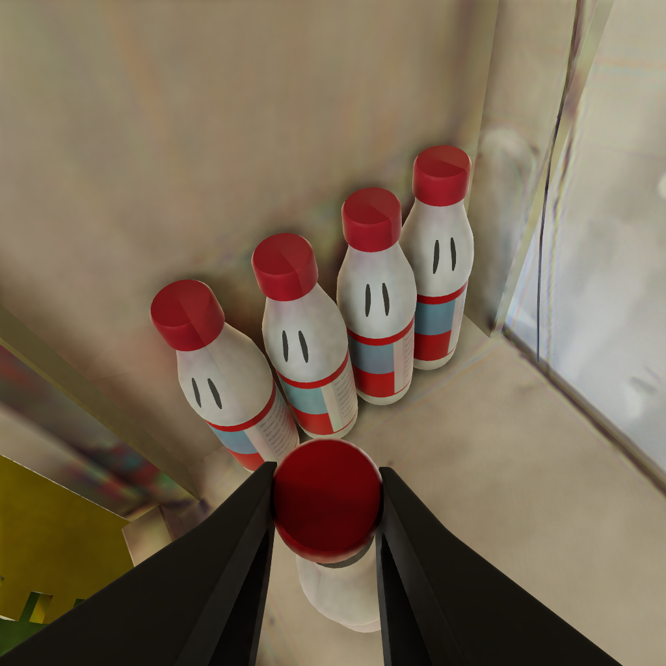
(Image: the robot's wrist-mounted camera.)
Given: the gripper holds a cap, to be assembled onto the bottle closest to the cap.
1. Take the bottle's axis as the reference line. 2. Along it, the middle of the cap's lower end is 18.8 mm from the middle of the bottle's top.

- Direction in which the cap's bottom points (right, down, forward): [-0.02, 0.48, 0.87]
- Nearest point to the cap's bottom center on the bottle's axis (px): (327, 506)

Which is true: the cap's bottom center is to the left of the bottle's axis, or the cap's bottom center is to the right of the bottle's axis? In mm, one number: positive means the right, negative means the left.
0
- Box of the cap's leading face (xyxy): [272, 451, 379, 563]
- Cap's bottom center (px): (326, 504)

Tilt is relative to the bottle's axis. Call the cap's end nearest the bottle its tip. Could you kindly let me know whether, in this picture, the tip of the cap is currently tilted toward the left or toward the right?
The tip is tilted toward the left.

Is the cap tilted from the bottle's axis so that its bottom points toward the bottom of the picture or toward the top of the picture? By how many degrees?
5° up

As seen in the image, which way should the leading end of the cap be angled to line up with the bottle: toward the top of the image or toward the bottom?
bottom
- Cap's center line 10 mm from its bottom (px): (326, 496)
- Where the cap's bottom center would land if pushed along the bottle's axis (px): (335, 522)

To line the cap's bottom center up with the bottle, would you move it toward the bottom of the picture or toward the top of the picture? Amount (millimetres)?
0 mm
